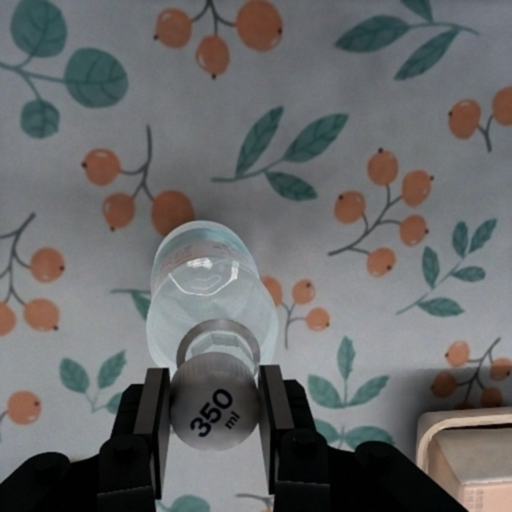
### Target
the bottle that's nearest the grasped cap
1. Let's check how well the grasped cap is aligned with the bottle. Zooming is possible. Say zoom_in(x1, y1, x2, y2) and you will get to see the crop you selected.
zoom_in(150, 290, 300, 440)
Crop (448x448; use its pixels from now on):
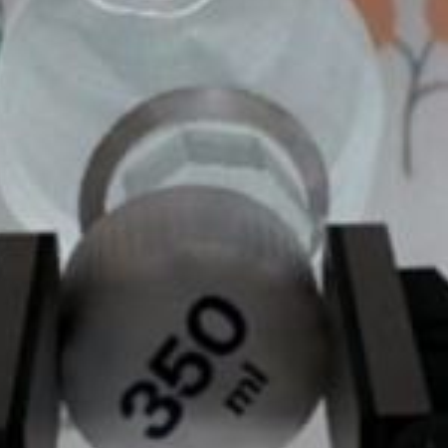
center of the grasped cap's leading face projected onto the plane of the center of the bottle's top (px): [182, 262]
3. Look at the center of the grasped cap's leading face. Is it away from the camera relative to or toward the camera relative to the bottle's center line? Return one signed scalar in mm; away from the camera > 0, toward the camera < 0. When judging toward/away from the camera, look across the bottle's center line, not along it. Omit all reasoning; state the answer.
0.3
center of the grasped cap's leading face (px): [187, 300]
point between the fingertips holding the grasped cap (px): [193, 333]
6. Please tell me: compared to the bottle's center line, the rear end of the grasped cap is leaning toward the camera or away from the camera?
away
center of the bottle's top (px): [213, 254]
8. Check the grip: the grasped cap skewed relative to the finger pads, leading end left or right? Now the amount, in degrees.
left, 4°
